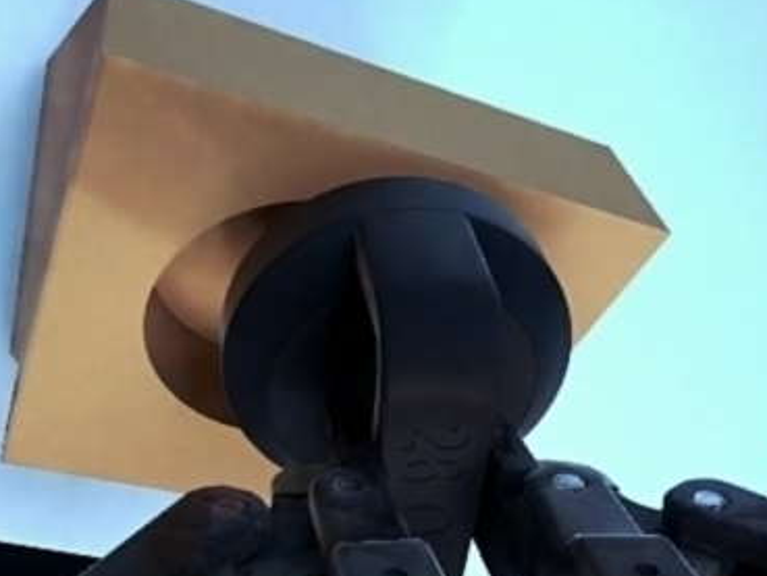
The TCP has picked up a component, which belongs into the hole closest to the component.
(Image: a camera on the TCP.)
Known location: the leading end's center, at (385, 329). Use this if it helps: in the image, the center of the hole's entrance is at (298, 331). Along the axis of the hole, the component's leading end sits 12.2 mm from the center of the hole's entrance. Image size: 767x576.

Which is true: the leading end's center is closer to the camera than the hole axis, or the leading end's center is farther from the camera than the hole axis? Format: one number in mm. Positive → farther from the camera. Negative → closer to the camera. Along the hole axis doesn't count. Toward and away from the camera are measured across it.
-6.1

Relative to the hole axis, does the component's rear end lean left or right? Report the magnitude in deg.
left, 1°

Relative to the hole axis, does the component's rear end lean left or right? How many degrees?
left, 1°

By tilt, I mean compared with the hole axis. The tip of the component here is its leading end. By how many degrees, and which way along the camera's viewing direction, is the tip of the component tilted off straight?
8° away from the camera

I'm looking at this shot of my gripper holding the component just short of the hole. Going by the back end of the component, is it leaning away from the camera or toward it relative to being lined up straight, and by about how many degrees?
Toward the camera, 8°

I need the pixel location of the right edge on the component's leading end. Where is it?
(552, 297)

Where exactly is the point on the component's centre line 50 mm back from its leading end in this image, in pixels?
(423, 483)

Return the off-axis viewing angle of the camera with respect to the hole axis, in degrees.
42°

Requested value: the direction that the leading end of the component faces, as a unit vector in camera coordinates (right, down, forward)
[-0.02, -0.60, 0.80]

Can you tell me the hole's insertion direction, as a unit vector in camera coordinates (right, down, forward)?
[-0.07, -0.70, 0.71]

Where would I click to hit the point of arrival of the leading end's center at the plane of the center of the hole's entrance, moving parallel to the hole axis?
(376, 296)
